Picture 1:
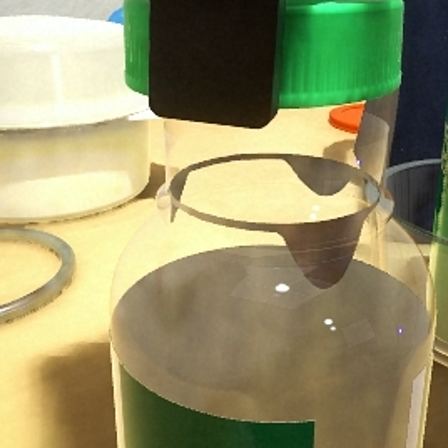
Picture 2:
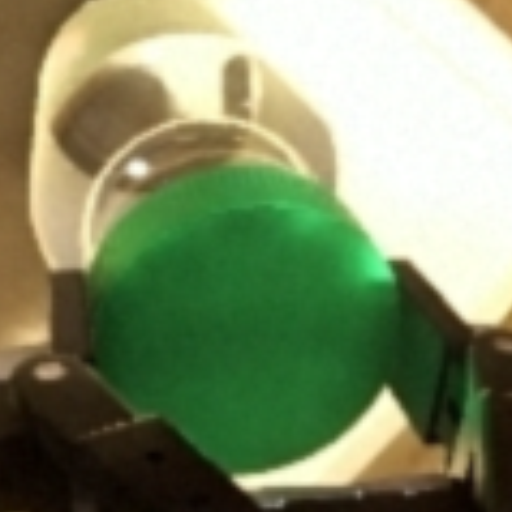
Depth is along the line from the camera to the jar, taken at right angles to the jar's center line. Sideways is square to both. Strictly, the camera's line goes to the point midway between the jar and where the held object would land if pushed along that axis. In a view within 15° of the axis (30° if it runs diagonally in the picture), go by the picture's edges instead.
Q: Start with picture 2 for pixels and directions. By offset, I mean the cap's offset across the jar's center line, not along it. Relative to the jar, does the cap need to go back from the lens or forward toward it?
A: Forward toward the lens, 3.3 mm.
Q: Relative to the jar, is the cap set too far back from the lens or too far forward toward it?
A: Too far back from the lens, 3.3 mm.
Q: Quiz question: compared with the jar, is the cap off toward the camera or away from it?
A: Away from it
